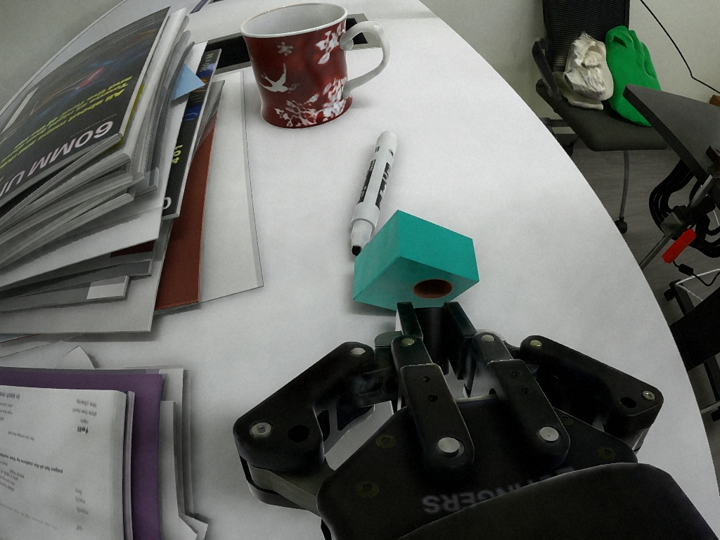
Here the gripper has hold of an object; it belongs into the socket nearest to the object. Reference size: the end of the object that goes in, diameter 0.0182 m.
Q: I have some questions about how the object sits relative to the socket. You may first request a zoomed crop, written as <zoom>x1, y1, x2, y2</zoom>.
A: <zoom>370, 260, 500, 390</zoom>
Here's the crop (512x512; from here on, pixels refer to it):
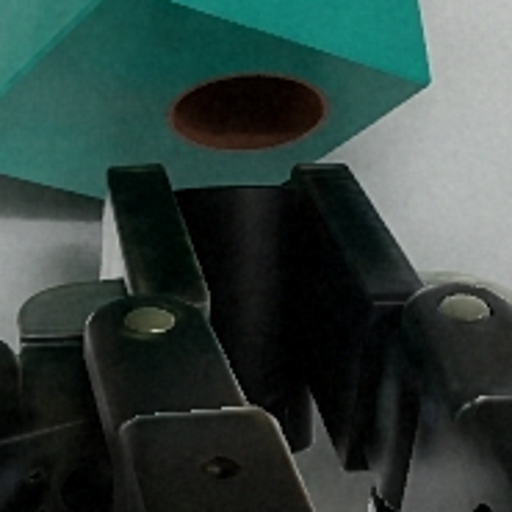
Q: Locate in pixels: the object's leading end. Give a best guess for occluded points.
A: (234,188)
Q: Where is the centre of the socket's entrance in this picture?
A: (248,114)
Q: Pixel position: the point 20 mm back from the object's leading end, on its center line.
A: (237,351)
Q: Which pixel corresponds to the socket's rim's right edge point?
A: (323,108)
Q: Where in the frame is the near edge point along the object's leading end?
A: (232,185)
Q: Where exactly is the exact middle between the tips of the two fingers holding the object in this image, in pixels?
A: (222,236)
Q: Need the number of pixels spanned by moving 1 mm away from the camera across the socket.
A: 4.0
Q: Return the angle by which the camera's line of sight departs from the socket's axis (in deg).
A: 61 deg
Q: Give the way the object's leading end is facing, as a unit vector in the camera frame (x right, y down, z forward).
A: [-0.01, -0.99, 0.16]
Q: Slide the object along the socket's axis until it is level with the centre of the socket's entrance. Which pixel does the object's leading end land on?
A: (231,132)
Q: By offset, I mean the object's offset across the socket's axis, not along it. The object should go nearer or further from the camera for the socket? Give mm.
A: Nearer, 4.4 mm.
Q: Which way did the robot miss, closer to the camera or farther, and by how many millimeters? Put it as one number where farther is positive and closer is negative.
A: +4.4 mm
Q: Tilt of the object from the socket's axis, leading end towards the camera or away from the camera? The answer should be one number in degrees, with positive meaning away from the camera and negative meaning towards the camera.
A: -23
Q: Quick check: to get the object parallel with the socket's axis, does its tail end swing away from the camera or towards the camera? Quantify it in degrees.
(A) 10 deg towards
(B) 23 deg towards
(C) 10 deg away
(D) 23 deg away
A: B
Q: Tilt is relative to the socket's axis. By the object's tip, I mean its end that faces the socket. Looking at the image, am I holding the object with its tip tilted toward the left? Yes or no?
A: No
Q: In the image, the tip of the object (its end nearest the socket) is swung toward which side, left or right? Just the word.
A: right
